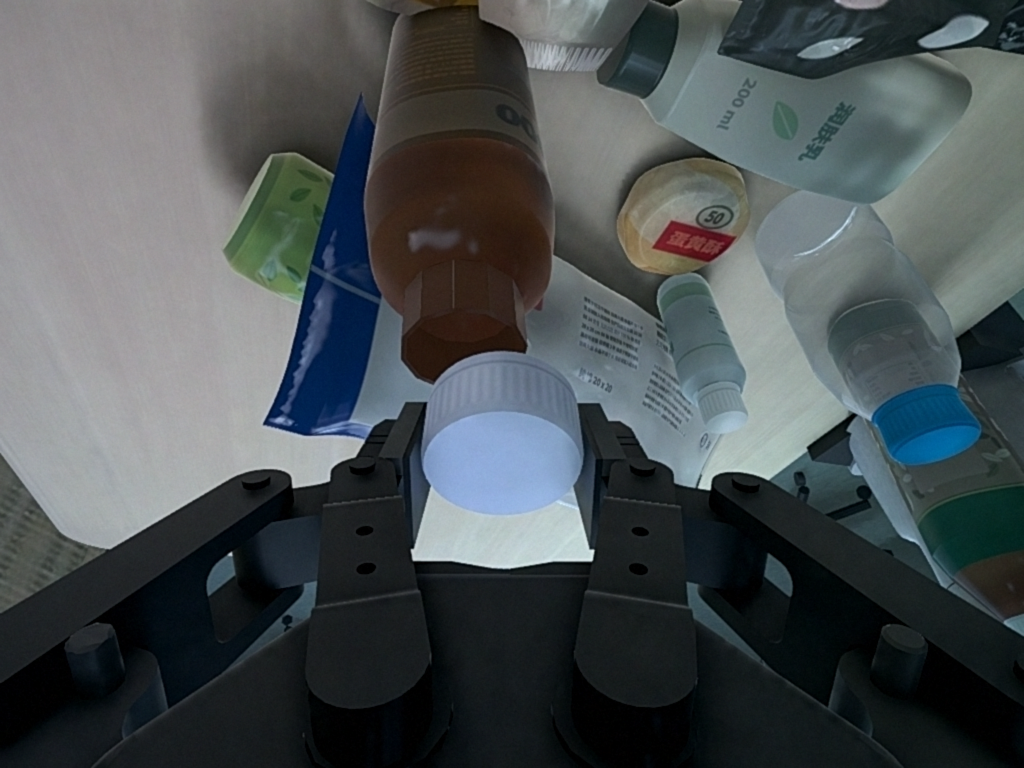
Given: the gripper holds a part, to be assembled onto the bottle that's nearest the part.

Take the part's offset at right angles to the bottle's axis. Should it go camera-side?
Yes.

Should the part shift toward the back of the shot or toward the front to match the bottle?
Toward the front

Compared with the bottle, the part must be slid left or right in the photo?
Left

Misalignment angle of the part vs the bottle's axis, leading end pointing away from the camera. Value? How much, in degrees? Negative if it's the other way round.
11.4

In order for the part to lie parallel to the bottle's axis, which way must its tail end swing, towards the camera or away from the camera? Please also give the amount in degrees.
away, 11.4°

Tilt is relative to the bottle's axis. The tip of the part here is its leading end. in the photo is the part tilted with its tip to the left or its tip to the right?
right

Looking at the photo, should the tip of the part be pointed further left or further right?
It should be pointed further left.
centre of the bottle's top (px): [464, 352]
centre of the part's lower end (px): [502, 406]
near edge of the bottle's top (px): [460, 307]
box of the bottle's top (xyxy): [400, 308, 526, 390]
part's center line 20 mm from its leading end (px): [502, 465]
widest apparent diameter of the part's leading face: 148 px
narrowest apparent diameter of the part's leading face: 107 px
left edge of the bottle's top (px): [400, 355]
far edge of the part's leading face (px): [502, 456]
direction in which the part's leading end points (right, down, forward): [-0.01, -0.66, 0.75]
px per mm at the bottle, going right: 3.9
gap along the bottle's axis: 11.3 mm
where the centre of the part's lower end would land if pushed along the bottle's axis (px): [500, 373]
